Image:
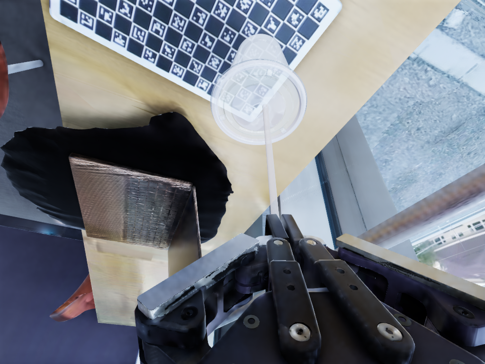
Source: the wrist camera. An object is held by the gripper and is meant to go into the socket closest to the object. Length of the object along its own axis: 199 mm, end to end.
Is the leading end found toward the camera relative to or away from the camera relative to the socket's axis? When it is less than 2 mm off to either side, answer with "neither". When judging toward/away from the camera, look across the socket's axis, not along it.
toward

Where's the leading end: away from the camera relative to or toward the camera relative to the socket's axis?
toward

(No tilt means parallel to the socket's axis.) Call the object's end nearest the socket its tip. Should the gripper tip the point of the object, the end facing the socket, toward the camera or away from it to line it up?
Away from it

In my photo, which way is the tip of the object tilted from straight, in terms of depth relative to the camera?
Toward the camera

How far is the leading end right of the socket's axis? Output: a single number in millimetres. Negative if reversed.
+9

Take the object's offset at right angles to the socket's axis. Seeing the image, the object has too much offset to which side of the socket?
The right

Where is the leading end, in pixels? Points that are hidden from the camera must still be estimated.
(265, 106)

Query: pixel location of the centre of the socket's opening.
(257, 110)

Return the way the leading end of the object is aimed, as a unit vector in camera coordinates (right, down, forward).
[-0.01, -0.83, 0.56]

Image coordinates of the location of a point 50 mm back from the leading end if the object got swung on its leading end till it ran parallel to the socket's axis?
(266, 138)

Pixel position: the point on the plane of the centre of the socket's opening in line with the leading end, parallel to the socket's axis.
(265, 104)
